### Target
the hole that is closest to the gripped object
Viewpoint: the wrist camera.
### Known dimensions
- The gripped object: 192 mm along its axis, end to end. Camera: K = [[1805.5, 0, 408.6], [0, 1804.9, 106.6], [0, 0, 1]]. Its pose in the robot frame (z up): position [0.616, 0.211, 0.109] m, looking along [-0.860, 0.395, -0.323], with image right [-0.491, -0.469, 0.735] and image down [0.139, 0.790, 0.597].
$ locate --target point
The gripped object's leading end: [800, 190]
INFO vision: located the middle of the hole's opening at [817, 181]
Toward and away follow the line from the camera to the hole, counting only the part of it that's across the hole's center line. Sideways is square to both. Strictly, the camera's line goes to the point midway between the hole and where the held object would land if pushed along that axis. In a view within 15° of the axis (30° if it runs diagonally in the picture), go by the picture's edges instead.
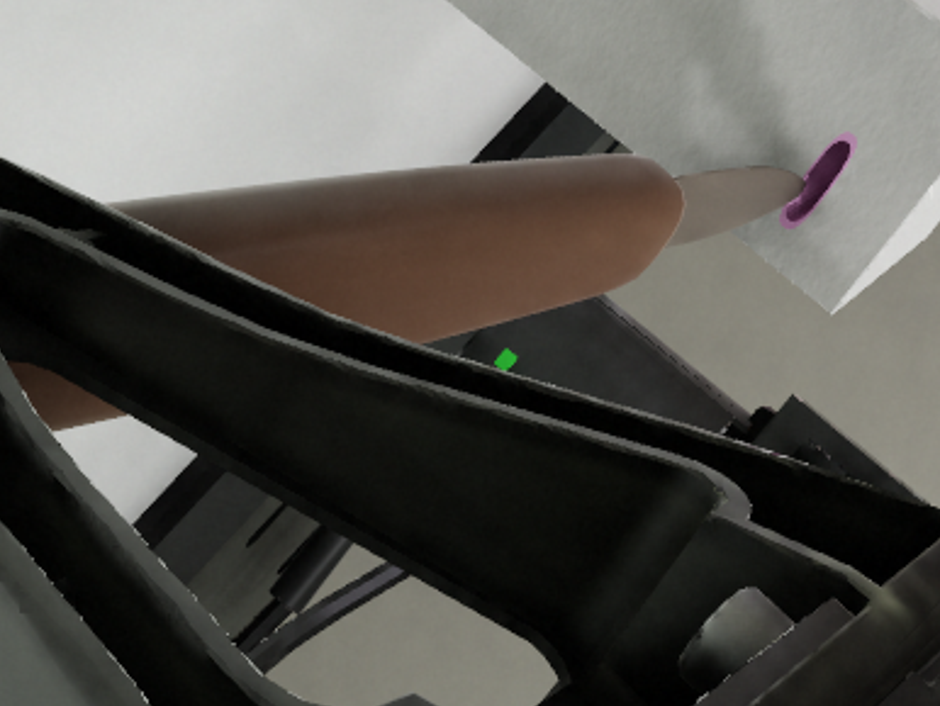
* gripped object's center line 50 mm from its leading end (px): [608, 223]
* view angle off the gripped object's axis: 25°
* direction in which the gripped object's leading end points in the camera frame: [0.60, -0.04, 0.80]
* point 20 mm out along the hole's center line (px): [770, 209]
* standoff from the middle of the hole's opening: 0.1 mm
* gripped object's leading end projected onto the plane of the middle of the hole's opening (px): [800, 190]
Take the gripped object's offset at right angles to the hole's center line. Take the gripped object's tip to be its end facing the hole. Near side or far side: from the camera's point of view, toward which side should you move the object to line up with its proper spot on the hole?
Near side
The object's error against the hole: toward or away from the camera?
Away
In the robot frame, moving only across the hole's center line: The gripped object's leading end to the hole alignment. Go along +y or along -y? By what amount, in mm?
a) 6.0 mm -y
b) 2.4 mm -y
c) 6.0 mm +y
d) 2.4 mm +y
b
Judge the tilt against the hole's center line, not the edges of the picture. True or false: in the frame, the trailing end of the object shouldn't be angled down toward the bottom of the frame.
False
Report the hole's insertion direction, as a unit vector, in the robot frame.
[-1.00, 0.00, 0.00]
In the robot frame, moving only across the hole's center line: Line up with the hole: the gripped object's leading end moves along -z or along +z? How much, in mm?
+z, 1.2 mm
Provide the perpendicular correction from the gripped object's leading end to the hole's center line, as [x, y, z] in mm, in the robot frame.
[0.0, -2.4, 1.2]
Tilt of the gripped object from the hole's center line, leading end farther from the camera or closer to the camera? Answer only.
closer
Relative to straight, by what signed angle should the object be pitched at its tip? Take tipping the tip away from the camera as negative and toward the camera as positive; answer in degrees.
-4°
